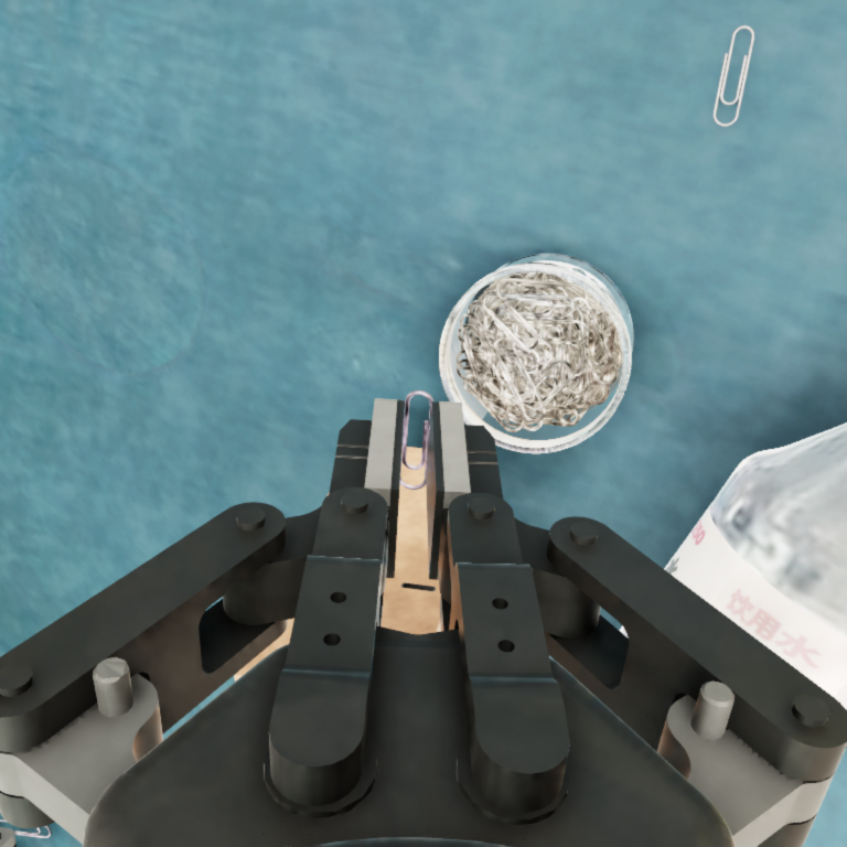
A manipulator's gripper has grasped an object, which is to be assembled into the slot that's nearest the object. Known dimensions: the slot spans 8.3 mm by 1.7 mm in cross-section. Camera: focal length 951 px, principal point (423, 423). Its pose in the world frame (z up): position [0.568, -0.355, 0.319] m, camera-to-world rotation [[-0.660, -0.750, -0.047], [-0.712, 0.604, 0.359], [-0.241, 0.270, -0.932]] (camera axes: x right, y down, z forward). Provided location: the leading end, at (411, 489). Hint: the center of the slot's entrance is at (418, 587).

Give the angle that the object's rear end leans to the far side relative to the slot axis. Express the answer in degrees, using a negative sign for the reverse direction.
-5
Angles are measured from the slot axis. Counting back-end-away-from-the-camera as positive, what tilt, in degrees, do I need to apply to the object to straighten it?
5 degrees
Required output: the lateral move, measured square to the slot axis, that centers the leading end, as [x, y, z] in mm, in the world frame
[1.1, -0.1, -3.0]
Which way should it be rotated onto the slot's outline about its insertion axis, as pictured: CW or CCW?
CW
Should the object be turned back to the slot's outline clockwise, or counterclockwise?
clockwise
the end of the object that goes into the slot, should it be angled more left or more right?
right
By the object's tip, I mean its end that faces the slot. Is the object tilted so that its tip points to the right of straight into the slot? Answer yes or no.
no
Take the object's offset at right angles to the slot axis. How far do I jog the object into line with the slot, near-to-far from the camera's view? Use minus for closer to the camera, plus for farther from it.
+3.2 mm
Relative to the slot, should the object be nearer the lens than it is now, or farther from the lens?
Farther
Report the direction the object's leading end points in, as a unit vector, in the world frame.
[-0.58, 0.74, -0.34]
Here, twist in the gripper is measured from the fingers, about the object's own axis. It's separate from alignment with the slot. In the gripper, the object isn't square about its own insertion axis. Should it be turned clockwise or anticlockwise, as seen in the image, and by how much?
anticlockwise, 8°
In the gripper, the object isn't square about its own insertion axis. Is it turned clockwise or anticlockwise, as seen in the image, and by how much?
clockwise, 8°
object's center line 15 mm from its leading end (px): (414, 439)
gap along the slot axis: 34.4 mm
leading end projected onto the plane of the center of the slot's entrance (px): (418, 595)
